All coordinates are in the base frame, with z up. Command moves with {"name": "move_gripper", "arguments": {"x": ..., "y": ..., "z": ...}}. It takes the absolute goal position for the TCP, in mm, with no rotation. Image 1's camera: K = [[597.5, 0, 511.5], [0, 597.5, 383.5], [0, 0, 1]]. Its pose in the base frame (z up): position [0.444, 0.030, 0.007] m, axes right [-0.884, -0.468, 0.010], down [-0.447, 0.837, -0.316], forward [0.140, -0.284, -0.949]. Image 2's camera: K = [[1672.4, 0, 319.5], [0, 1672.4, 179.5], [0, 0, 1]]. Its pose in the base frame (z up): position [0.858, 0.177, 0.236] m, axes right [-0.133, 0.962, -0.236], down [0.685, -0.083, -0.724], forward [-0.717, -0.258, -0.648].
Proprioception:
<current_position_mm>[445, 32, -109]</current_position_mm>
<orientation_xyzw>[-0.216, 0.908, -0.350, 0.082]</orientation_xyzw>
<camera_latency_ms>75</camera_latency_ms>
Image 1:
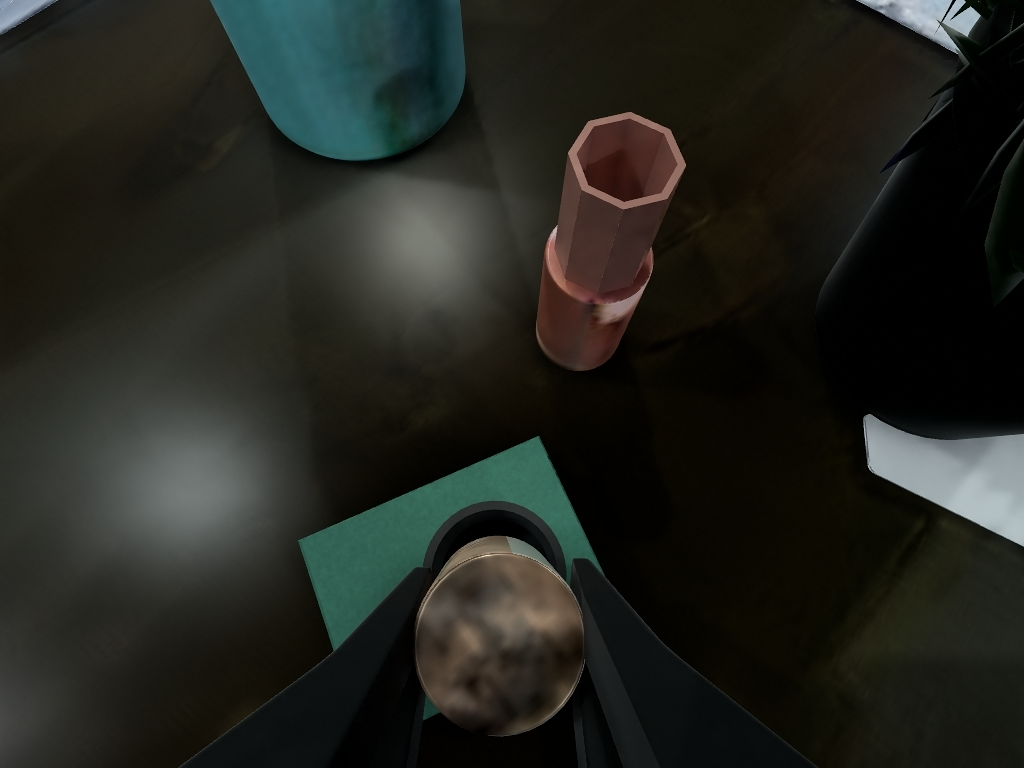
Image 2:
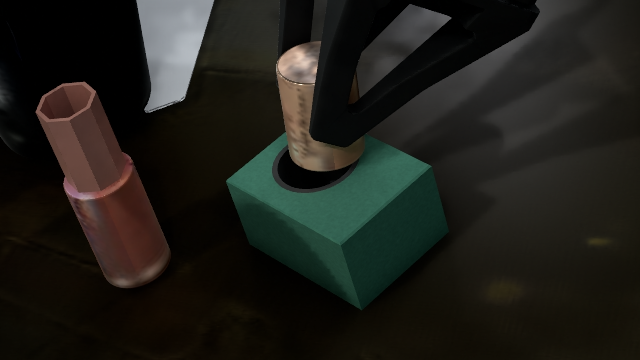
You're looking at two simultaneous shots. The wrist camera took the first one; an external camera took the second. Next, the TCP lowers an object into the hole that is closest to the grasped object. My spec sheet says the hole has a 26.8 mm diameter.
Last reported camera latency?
75 ms

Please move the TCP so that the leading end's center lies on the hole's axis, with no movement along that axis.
{"name": "move_gripper", "arguments": {"x": 448, "y": 28, "z": -109}}
